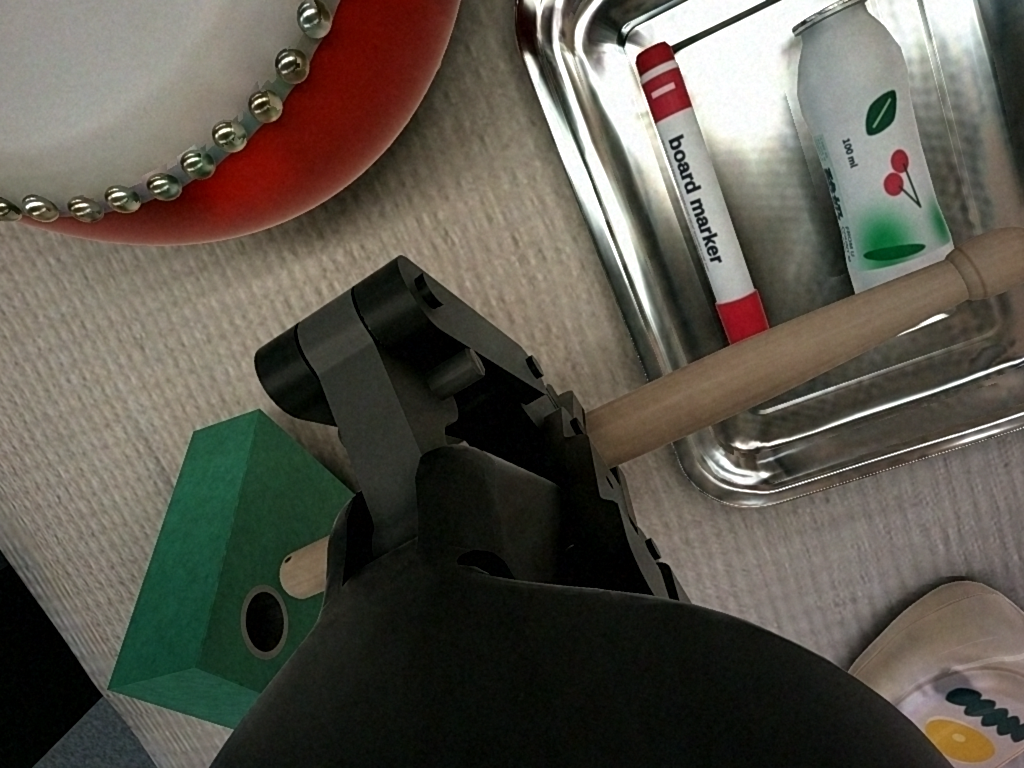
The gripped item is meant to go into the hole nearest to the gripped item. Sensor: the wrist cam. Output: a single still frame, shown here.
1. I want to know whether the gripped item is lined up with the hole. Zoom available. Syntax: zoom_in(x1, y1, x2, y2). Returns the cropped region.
zoom_in(130, 470, 340, 680)
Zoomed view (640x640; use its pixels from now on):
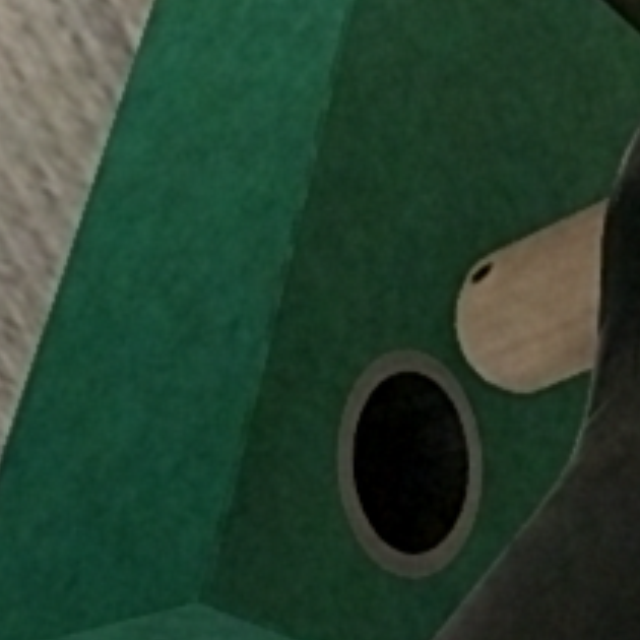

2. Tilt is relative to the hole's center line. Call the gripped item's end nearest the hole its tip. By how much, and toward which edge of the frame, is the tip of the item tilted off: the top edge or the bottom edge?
6° toward the bottom edge

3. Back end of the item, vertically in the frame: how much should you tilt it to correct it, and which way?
6°, down

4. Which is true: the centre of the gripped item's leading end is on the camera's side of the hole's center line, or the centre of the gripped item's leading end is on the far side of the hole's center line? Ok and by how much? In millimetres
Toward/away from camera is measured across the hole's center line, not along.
camera's side, 7 mm

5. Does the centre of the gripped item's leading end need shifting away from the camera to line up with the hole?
yes

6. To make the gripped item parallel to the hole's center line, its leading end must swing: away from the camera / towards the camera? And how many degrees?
towards, 14°

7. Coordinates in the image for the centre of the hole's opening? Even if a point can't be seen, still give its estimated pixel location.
[413, 460]

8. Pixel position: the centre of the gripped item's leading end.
[507, 325]

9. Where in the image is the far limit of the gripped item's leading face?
[559, 311]

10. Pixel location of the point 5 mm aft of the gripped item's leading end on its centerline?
[535, 312]

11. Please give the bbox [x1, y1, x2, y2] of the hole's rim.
[353, 371, 468, 553]

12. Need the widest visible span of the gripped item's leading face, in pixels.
139 px

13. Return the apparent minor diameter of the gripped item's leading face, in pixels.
110 px

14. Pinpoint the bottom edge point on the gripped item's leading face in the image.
[524, 393]

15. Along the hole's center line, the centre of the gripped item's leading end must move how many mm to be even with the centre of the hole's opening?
21 mm

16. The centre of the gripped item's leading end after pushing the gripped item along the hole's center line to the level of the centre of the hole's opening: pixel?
[362, 365]

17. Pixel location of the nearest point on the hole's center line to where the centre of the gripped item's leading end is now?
[557, 422]

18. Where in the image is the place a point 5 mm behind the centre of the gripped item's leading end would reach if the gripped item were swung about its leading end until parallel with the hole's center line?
[543, 315]

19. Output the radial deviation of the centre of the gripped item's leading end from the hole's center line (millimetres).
14 mm
